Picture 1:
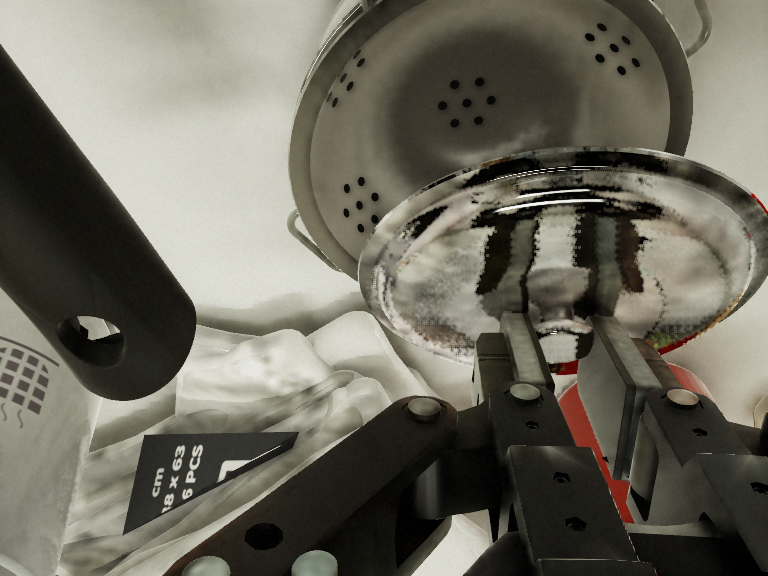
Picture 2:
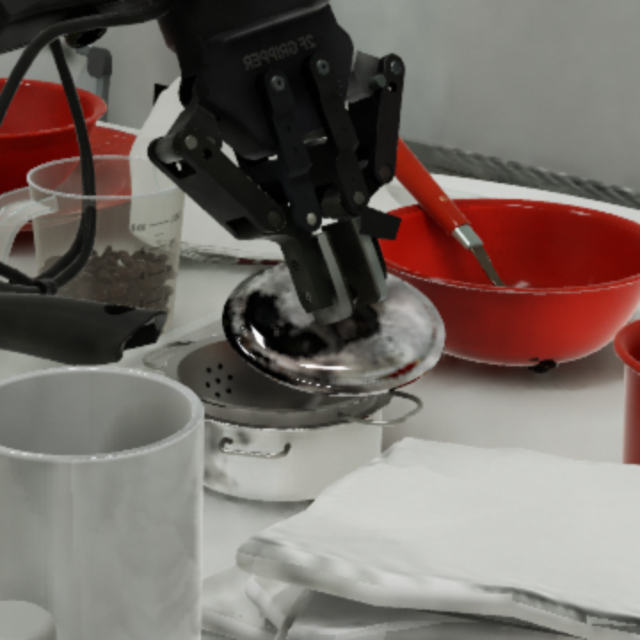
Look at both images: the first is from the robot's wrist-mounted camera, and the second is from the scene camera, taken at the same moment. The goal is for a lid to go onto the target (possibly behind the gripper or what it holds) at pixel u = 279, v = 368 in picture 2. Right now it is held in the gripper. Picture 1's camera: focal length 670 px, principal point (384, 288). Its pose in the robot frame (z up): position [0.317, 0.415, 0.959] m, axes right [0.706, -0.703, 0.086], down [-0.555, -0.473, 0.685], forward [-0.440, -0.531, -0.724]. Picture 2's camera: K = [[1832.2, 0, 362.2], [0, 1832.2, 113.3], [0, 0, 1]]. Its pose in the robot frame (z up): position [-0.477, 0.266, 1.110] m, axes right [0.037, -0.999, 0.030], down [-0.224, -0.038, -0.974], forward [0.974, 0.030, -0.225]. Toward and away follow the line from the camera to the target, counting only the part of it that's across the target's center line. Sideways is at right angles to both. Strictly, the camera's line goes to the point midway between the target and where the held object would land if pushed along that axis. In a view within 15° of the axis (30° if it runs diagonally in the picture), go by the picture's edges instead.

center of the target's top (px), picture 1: (490, 167)
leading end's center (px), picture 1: (553, 282)
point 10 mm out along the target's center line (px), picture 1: (498, 190)
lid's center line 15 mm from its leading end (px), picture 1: (558, 336)
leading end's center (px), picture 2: (334, 325)
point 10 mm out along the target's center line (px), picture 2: (280, 346)
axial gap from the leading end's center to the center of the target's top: 22.1 mm
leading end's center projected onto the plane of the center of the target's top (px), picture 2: (332, 373)
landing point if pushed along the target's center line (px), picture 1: (531, 226)

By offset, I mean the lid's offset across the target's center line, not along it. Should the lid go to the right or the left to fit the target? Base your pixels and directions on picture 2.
It should go to the left.

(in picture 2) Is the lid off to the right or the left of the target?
It's off to the right.

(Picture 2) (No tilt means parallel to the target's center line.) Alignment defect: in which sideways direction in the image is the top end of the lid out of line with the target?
Right

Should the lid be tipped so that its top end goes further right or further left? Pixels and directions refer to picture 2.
left

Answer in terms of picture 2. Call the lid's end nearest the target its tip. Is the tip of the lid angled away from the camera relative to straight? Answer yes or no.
yes

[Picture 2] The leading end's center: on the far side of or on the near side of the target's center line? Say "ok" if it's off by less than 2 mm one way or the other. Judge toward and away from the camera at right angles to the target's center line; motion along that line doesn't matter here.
near side

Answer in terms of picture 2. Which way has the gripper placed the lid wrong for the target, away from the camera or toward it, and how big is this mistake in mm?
Toward the camera, 5.6 mm.
